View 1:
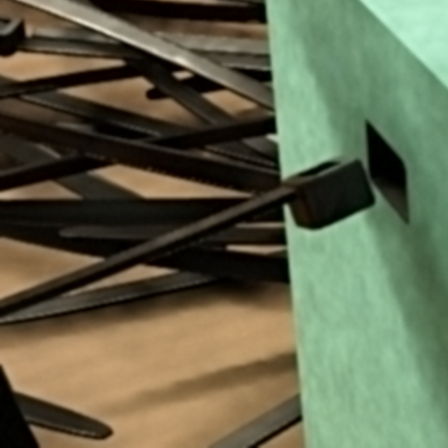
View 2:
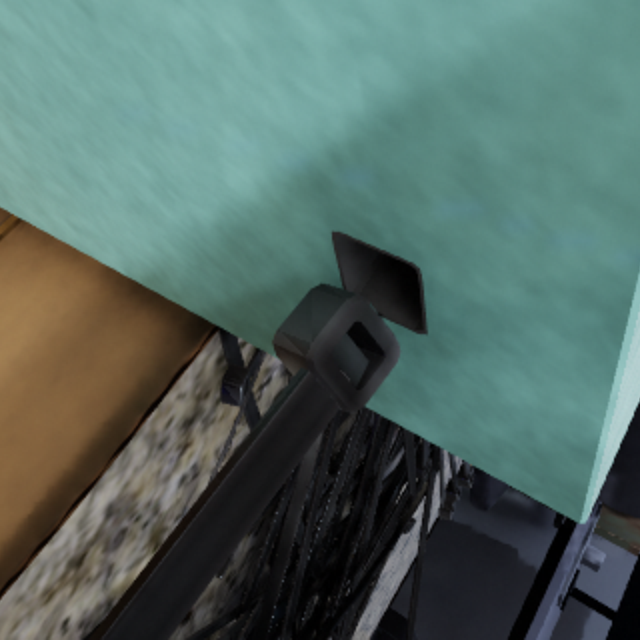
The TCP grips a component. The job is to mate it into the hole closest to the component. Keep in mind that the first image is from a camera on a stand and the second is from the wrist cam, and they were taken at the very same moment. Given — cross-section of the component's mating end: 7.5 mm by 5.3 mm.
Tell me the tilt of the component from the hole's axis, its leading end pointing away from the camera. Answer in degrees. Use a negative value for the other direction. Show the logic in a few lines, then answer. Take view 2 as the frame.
If it were straight, the component would be seen about 66° from end-on
It's seen about 69° from end-on
Its tail end leans 69 - 66 = 3° away from the camera, so its leading end points towards the camera
Answer: -3

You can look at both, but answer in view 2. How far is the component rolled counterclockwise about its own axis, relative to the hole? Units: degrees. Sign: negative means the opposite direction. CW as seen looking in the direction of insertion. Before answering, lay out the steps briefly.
Across its leading end, its midline runs from (341, 278) to (388, 342)
Matched to the hole, that would run from (359, 285) to (370, 334)
So it's rolled about 27° counterclockwise
Answer: 27

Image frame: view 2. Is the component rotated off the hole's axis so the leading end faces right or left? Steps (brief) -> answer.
Leading end at (365, 310)
20 mm back along its center line: (198, 530)
If it were straight, that would be at (212, 540)
The difference has a component of 17.4 px left
At about 15.37 px/mm, that's 17.4 / 15.37 = 1.1 mm
Its tail end leans asin(1.1 / 20) = 3° that way, so its leading end points right
Answer: Right
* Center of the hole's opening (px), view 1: (386, 171)
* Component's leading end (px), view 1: (362, 177)
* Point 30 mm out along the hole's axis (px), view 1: (68, 267)
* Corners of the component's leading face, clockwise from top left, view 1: (343, 152), (367, 155), (382, 203), (358, 198)
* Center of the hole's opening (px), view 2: (380, 284)
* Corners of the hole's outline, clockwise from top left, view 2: (333, 232), (417, 267), (424, 334), (348, 298)
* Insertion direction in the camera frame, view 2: [0.58, -0.68, 0.46]
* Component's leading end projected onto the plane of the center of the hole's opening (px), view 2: (382, 285)
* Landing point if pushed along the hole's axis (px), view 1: (387, 170)
